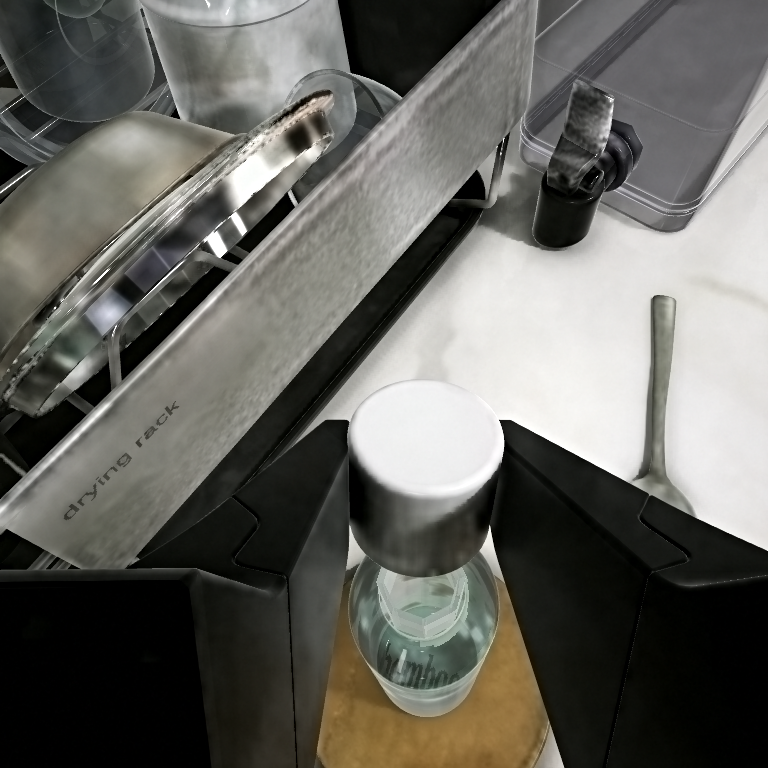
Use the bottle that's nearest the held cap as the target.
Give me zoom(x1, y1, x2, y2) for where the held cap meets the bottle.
zoom(290, 360, 630, 700)
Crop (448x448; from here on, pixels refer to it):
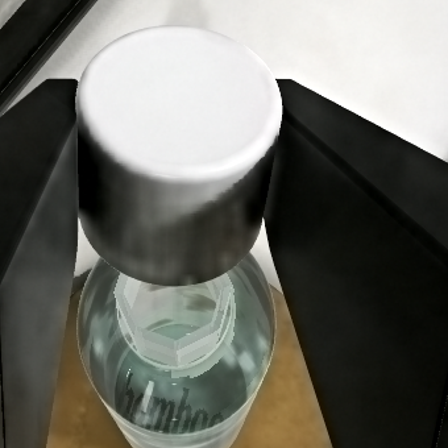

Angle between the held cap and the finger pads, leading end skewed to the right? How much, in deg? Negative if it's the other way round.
1

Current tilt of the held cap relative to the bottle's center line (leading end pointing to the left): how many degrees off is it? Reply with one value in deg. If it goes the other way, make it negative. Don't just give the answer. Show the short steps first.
Leading end at (169, 204)
20 mm back along its center line: (178, 98)
If it were straight, that would be at (166, 144)
The difference has a component of 13.5 px to the right
At about 9.36 px/mm, that's 13.5 / 9.36 = 1.4 mm
Its upper end leans asin(1.4 / 20) = 4° that way, so its leading end points to the left
So: 4

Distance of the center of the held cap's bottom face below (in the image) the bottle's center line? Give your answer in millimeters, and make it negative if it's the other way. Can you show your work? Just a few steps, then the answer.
Leading end at (169, 204), bottle at (172, 288)
Gap along the axis ≈ 29.5 mm
Pushed straight on, it lands at (173, 264)
Its miss has a component of 24.1 px toward the top of the picture
Scale that way ≈ 6.57 px/mm
Offset = 24.1 / 6.57 = 3.7 mm
So: -3.7

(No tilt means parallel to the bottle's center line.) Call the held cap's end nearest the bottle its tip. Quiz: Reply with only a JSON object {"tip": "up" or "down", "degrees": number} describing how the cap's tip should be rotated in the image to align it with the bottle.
{"tip": "up", "degrees": 17}

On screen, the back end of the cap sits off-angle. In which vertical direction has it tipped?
Up
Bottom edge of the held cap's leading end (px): (174, 288)
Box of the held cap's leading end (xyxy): [77, 132, 261, 288]
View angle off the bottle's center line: 13 degrees
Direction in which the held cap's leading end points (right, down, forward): [-0.01, 0.72, 0.70]
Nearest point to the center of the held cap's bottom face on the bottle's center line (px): (169, 233)
